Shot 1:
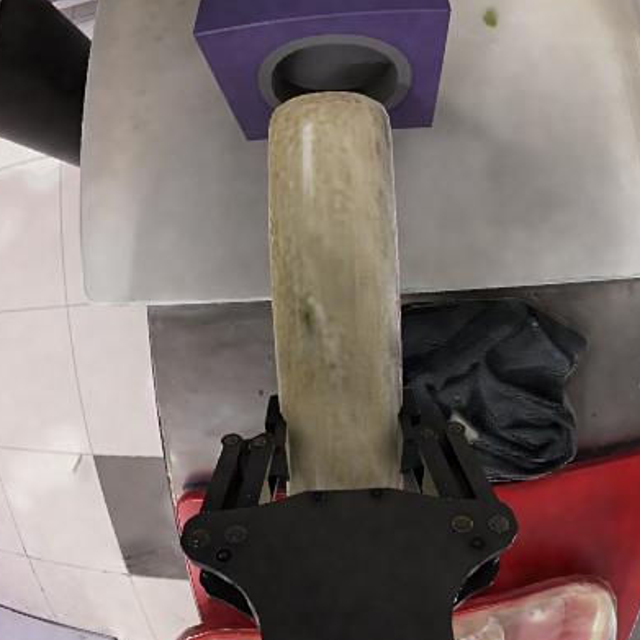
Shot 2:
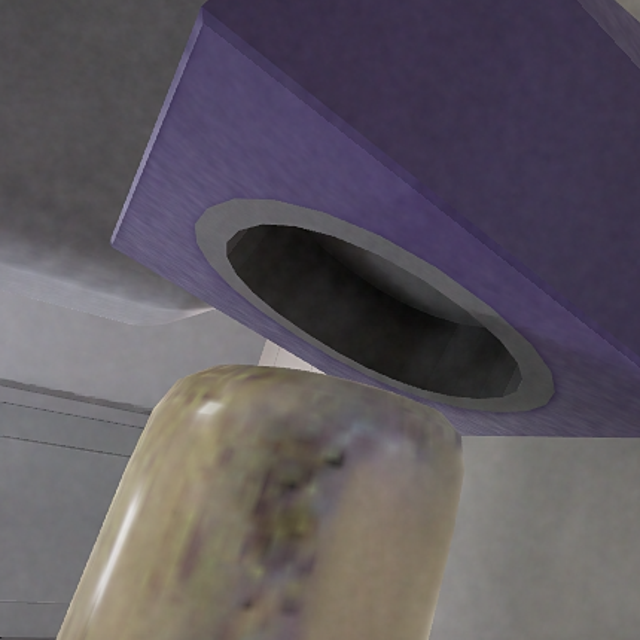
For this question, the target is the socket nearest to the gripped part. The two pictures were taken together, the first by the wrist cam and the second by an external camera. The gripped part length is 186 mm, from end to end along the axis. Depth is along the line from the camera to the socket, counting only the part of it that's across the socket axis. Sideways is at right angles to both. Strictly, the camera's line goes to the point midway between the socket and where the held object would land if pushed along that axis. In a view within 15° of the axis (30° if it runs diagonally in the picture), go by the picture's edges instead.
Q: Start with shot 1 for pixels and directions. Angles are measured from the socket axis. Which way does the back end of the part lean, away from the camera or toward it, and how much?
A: Away from the camera, 15 degrees.
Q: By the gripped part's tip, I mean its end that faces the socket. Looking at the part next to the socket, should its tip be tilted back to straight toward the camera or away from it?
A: Its tip should be tilted back away from the camera.
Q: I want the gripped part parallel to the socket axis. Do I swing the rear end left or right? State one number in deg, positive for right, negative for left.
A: 0
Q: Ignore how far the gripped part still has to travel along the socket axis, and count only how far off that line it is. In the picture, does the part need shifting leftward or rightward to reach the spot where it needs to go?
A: It needs shifting rightward.
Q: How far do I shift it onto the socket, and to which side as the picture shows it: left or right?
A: 2.5 mm to the right
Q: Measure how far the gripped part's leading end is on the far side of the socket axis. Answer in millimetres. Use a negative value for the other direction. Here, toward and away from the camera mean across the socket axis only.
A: 0.6
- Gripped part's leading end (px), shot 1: [329, 105]
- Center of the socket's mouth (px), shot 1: [334, 83]
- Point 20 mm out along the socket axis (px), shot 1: [336, 124]
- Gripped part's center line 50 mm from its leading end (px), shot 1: [334, 234]
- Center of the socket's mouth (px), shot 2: [372, 324]
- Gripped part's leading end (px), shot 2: [332, 386]
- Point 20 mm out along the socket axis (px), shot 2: [300, 445]
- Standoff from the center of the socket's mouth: 10.4 mm
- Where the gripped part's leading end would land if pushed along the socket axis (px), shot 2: [368, 327]
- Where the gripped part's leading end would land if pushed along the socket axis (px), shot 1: [328, 84]
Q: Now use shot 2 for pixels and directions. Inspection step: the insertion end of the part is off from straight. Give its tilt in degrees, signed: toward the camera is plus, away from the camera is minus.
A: 5°
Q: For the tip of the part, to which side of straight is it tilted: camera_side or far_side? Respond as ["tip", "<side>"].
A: ["tip", "camera_side"]
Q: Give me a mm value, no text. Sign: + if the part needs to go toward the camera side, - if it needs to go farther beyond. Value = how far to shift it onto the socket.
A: 2.6
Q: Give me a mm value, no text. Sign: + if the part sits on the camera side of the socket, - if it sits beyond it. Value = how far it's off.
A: -2.6
